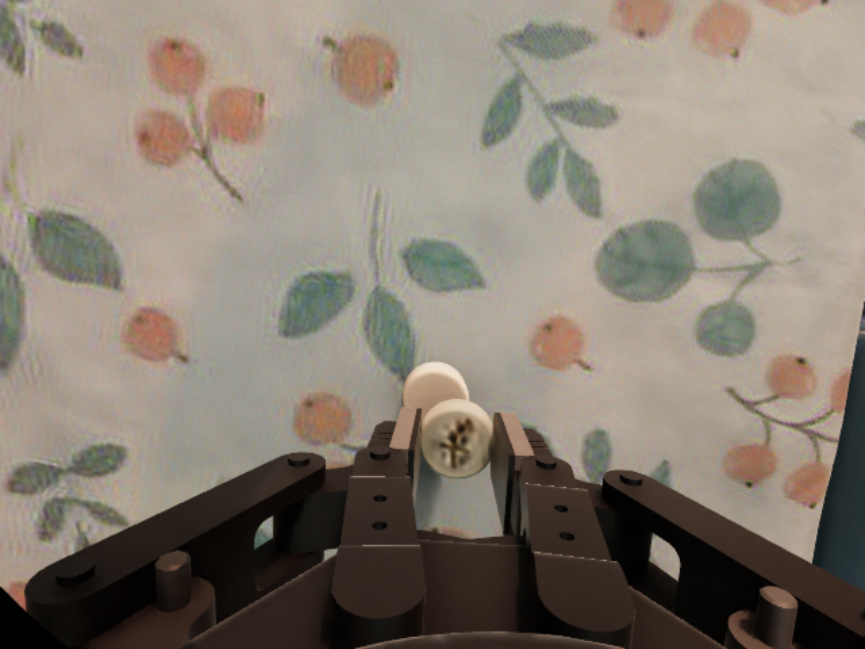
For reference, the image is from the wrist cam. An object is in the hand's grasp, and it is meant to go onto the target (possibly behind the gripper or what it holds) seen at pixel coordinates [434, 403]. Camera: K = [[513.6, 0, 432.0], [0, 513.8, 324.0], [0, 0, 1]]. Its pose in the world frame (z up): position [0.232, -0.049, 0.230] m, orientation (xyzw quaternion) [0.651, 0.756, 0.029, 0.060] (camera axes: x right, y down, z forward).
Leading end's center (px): [456, 432]
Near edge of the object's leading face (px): [460, 398]
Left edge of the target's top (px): [401, 400]
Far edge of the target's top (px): [431, 435]
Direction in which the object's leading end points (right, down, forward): [0.04, -0.17, 0.98]
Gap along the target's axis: 14 mm
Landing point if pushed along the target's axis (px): [456, 419]
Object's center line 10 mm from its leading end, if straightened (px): [456, 443]
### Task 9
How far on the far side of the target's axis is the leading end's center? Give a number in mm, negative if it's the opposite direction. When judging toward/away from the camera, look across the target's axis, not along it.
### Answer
5
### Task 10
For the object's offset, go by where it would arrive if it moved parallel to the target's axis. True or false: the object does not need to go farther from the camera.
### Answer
True
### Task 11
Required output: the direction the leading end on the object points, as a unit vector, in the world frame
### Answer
[-0.05, -0.02, -1.00]
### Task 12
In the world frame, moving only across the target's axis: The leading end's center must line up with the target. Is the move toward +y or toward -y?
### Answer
-y
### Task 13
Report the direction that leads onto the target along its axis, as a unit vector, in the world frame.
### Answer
[0.00, 0.00, -1.00]
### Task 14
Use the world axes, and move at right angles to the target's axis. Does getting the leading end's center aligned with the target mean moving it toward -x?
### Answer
Yes
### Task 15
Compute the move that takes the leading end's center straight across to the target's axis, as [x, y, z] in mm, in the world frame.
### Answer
[-4.6, -8.8, 0.0]
